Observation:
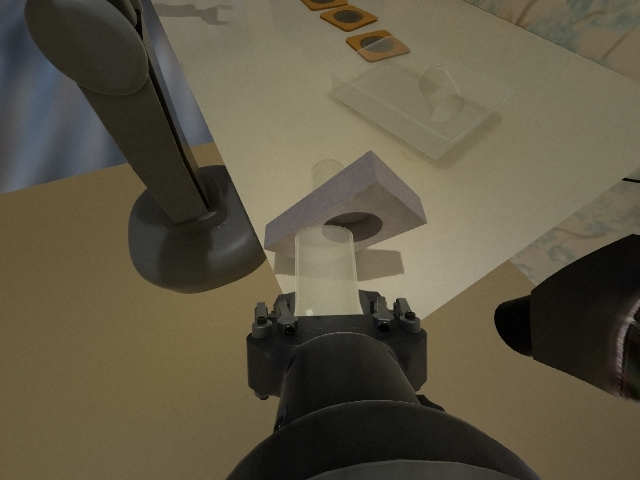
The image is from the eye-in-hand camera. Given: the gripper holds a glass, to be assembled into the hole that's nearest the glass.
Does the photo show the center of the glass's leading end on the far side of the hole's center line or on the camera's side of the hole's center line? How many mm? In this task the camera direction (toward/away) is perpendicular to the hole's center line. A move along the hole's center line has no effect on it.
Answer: Can't tell exactly from this view: probably between 3.0 mm to the camera's side and 7.0 mm to the far side. I'd look again from closer, or from another side.
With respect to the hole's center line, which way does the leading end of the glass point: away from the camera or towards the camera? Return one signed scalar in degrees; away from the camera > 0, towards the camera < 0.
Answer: -4
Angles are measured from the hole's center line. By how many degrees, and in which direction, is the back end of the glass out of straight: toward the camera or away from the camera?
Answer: 4°, away from the camera
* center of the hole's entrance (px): [351, 229]
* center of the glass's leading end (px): [324, 237]
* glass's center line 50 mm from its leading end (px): [326, 283]
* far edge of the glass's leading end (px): [326, 247]
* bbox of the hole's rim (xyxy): [321, 212, 382, 242]
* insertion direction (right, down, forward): [-0.04, -0.89, 0.46]
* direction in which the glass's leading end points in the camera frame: [-0.04, -0.92, 0.39]
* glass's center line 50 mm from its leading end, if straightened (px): [326, 282]
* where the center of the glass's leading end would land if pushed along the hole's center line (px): [323, 232]
